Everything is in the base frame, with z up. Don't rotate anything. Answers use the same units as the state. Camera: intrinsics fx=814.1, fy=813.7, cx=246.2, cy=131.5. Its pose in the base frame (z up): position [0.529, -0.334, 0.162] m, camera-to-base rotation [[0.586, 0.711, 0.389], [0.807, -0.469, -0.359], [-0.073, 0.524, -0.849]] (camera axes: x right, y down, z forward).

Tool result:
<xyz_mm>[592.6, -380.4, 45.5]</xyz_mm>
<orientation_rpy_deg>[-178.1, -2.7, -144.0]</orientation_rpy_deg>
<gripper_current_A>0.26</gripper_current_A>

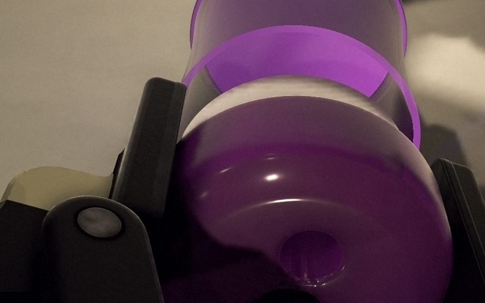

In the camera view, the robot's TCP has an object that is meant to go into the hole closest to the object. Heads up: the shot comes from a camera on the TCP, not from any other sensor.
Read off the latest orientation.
[-178.1, -2.7, -144.0]
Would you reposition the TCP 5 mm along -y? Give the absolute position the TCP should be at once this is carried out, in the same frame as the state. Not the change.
[592.6, -385.4, 45.5]
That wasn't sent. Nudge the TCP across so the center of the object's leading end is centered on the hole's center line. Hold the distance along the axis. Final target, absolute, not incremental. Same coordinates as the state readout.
[589.7, -378.2, 45.5]
